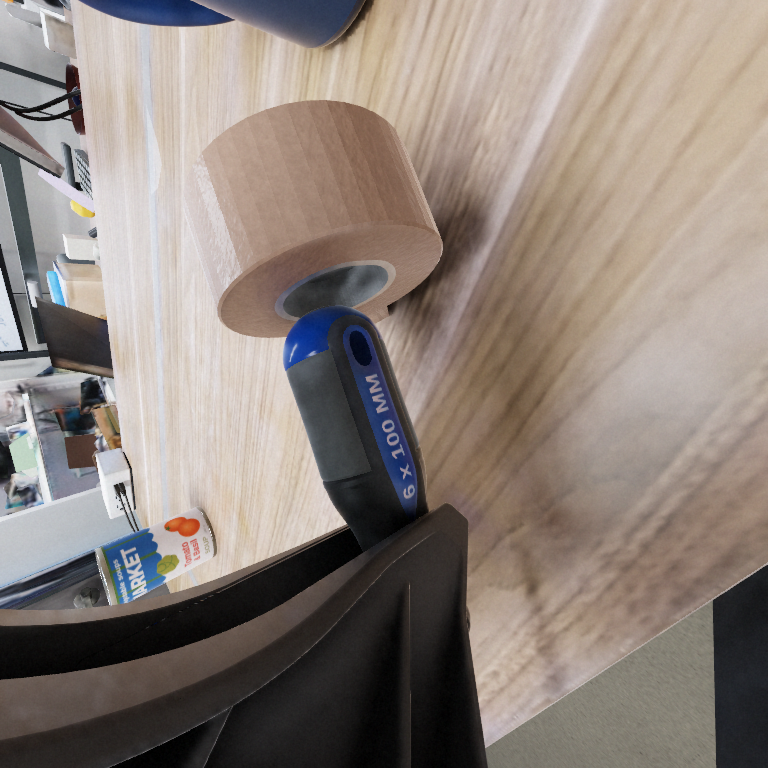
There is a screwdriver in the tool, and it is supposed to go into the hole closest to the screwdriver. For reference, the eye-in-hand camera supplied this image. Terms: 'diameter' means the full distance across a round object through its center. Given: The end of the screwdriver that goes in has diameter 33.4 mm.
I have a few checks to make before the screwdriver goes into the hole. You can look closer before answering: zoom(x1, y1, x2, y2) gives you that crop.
zoom(110, 140, 560, 590)
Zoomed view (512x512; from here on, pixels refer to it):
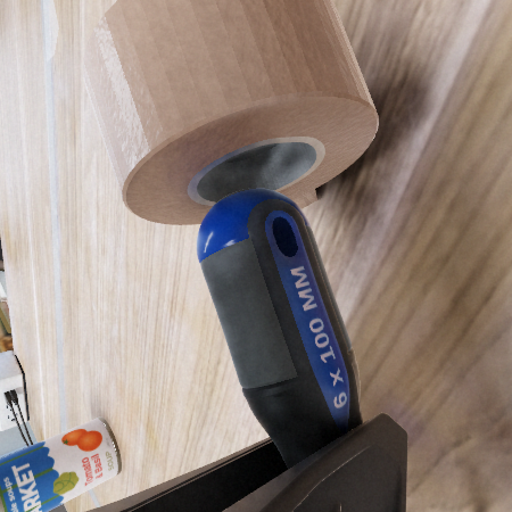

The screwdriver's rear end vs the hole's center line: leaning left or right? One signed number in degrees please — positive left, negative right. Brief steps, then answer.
Leading end at [239, 195]
50 mm back along its center line: [295, 357]
If it were straight, that would be at [297, 357]
The difference has a component of 2.0 px left
At about 3.52 px/mm, that's 2.0 / 3.52 = 0.6 mm
Its rear end leans asin(0.6 / 50) = 1° that way, so its leading end points right
Answer: 1

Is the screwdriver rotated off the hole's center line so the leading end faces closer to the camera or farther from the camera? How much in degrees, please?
closer, 2 degrees

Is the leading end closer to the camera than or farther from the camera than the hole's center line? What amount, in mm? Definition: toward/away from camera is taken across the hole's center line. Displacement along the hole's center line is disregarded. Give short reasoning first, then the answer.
Leading end at [239, 195], hole at [258, 175]
Gap along the axis ≈ 1.6 mm
Pushed straight in, it lands at [237, 190]
Its miss has a component of 7.9 px farther from the camera
Scale that way ≈ 1.25 px/mm
Offset = 7.9 / 1.25 = 6.3 mm
Answer: farther, 6.3 mm
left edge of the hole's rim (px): [198, 195]
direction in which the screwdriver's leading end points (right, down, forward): [-0.33, -0.94, 0.05]
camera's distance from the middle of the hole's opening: 11.3 cm
